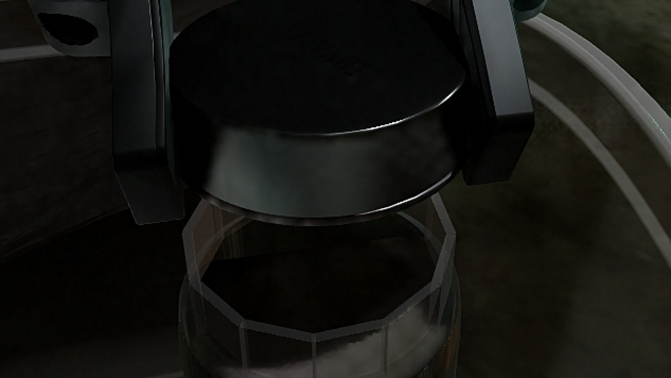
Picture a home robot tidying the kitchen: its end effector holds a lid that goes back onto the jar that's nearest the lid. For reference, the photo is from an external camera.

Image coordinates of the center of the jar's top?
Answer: (321, 232)
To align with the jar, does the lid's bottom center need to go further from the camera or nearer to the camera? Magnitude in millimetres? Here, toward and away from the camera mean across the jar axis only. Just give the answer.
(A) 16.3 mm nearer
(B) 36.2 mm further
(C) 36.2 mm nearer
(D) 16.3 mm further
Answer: A
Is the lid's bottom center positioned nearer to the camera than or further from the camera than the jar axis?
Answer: further
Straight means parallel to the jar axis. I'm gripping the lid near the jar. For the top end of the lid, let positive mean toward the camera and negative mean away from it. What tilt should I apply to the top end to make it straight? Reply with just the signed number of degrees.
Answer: 6.5
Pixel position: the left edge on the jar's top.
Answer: (181, 237)
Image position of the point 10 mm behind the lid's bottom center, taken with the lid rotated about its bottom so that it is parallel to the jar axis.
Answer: (324, 80)
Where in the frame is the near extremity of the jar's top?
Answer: (323, 341)
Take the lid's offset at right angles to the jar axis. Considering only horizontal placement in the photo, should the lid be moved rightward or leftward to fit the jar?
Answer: It should be moved leftward.
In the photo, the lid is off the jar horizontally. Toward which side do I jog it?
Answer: The left side
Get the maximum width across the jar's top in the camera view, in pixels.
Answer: 271 px
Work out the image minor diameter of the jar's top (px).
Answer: 194 px
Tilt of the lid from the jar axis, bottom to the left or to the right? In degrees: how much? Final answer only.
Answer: right, 1.1°
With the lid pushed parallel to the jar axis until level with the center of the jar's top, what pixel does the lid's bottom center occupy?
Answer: (325, 155)
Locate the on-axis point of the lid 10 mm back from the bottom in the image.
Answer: (322, 75)
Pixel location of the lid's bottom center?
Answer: (324, 133)
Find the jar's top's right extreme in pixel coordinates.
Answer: (455, 227)
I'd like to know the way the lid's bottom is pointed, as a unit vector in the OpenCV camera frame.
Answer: [-0.06, 0.85, 0.52]
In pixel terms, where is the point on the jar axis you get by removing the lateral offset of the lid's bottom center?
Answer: (321, 210)
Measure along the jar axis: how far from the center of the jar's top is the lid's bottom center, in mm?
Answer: 4.4 mm
